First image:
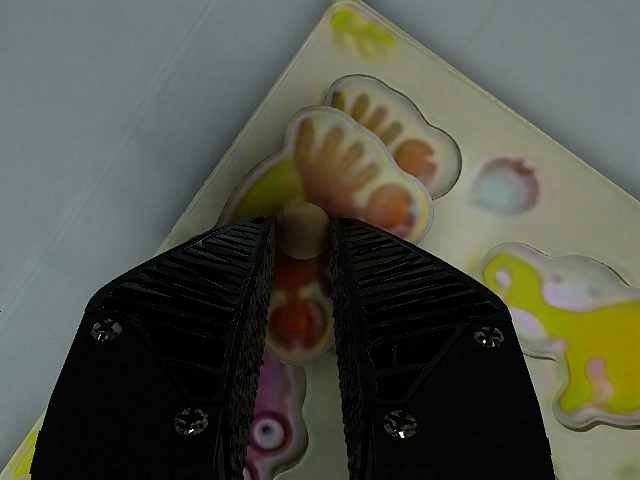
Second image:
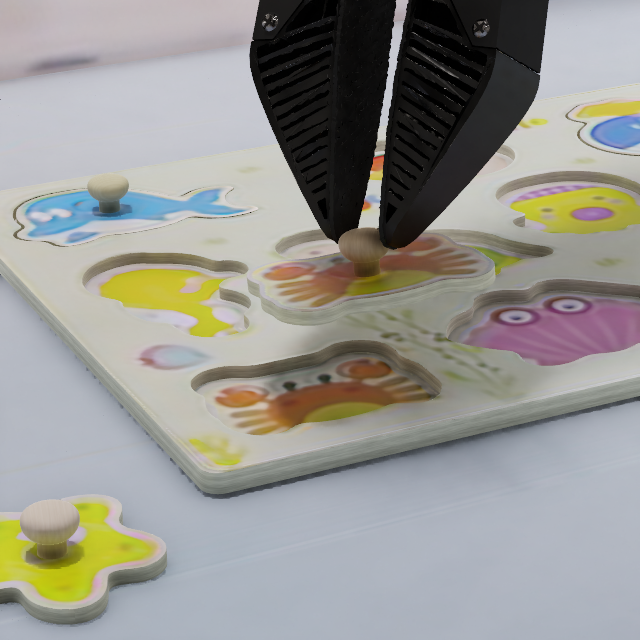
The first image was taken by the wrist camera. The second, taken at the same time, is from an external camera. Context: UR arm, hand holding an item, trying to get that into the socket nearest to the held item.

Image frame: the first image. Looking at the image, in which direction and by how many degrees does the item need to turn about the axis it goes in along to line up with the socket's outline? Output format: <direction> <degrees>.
counterclockwise 3.0
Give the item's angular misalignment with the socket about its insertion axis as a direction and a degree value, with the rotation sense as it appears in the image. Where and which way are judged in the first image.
clockwise 3.0 deg
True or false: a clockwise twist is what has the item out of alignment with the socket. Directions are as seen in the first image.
True
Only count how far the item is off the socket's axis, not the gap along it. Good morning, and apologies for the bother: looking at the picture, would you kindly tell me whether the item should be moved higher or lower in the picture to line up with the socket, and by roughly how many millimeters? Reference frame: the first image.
Higher, by 11.4 mm
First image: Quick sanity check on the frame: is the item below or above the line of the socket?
Below
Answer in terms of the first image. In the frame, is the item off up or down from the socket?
down
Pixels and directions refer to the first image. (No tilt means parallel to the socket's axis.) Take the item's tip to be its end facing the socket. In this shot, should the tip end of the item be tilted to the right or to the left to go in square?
It should be tilted to the right.
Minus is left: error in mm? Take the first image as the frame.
-10.4 mm
